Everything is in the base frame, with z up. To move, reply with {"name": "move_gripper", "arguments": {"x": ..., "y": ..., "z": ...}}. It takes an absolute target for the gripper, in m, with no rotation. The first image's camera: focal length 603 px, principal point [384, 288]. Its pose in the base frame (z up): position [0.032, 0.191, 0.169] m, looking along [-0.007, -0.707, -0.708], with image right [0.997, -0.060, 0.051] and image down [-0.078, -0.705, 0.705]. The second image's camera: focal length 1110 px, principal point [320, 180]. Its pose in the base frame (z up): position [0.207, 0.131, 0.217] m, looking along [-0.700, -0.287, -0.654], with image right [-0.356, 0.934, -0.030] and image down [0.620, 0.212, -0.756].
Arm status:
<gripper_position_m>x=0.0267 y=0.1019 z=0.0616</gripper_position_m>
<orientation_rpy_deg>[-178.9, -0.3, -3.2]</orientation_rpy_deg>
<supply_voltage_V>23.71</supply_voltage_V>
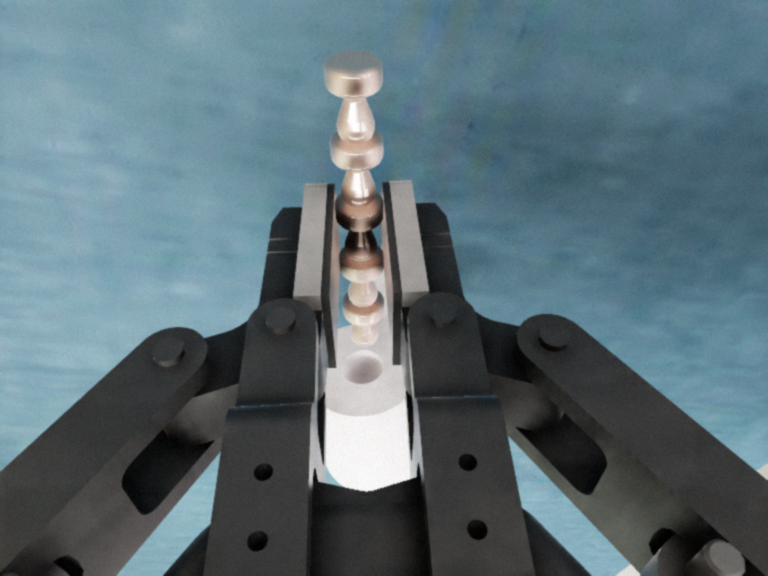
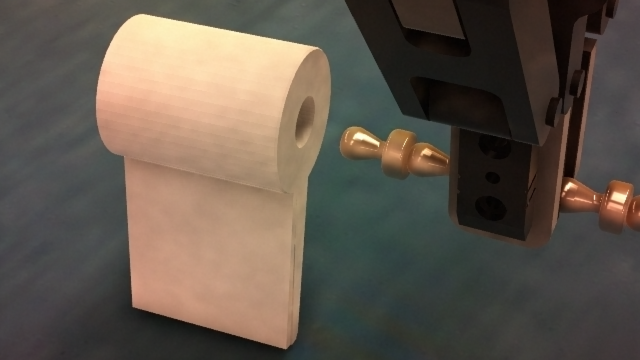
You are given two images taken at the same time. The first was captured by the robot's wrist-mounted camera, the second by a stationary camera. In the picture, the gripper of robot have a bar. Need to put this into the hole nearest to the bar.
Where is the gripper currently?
x=0.0267 y=0.1019 z=0.0616
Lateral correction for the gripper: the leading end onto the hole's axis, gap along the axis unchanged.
{"name": "move_gripper", "arguments": {"x": 0.0252, "y": 0.1019, "z": 0.0635}}
